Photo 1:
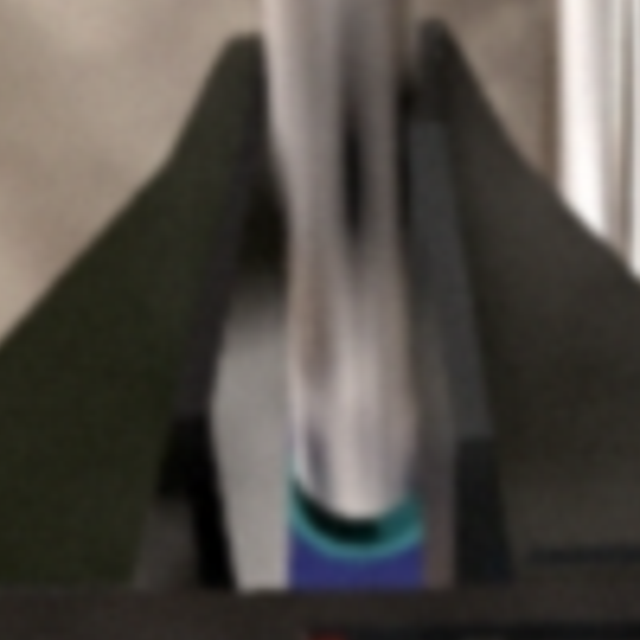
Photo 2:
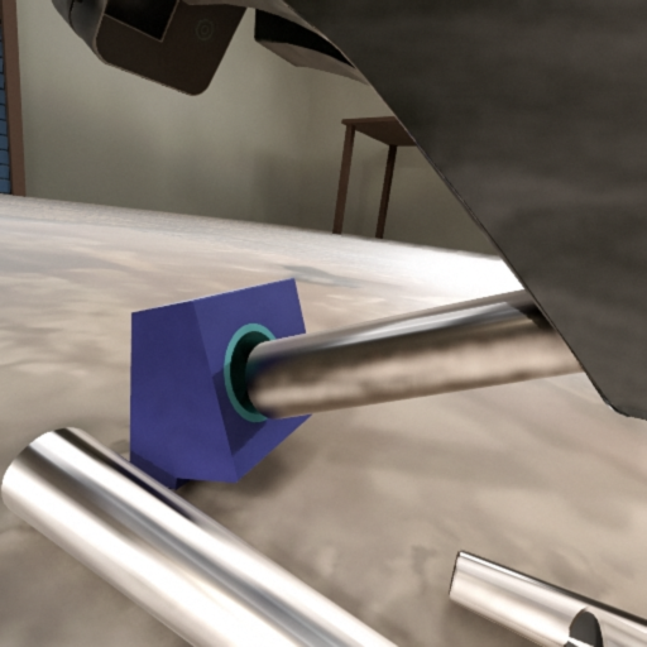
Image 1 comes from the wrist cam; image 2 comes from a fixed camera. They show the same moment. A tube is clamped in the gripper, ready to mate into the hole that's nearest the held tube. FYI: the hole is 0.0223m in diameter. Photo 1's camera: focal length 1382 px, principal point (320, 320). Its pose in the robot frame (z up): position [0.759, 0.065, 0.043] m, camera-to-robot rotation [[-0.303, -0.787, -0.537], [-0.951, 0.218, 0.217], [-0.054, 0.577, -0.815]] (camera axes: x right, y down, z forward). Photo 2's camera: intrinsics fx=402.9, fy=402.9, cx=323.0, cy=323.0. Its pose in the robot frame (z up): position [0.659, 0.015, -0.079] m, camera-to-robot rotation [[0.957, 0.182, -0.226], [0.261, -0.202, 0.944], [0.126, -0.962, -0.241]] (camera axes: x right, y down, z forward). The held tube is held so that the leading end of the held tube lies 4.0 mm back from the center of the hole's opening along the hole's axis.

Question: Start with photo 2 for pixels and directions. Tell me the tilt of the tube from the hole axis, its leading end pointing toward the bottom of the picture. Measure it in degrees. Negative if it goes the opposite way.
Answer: +5
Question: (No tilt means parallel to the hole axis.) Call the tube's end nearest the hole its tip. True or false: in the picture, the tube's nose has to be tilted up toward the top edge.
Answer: True
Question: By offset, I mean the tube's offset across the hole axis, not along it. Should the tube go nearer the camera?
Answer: Yes
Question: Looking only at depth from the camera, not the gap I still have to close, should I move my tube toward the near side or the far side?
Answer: Toward the near side.
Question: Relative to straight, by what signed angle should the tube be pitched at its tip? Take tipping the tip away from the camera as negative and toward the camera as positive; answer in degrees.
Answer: +6°
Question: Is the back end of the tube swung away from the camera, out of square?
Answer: No
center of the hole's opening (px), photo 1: (364, 481)
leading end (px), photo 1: (360, 455)
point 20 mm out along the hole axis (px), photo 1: (351, 416)
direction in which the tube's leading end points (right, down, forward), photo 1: [0.04, 0.49, 0.87]
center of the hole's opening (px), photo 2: (257, 371)
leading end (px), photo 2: (272, 379)
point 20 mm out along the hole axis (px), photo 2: (322, 366)
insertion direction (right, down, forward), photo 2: [-0.88, 0.12, 0.47]
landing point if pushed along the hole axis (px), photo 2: (260, 380)
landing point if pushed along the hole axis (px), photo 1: (362, 467)
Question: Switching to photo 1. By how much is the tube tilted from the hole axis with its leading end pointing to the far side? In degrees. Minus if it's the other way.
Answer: +7
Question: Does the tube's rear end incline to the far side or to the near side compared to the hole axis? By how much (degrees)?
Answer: near side, 7°
